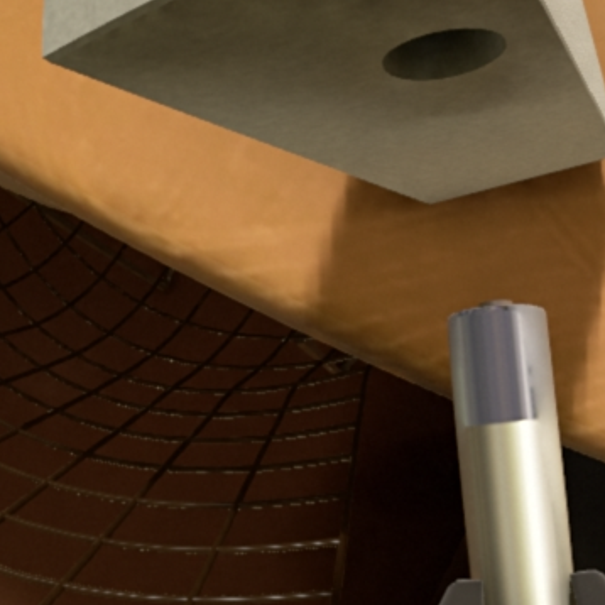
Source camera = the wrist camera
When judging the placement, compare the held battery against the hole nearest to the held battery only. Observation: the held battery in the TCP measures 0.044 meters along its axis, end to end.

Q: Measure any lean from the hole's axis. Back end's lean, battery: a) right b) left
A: b
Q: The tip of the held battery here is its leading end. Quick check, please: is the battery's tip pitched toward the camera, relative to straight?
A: No
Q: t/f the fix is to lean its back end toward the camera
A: false
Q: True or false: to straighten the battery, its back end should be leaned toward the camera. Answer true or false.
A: false
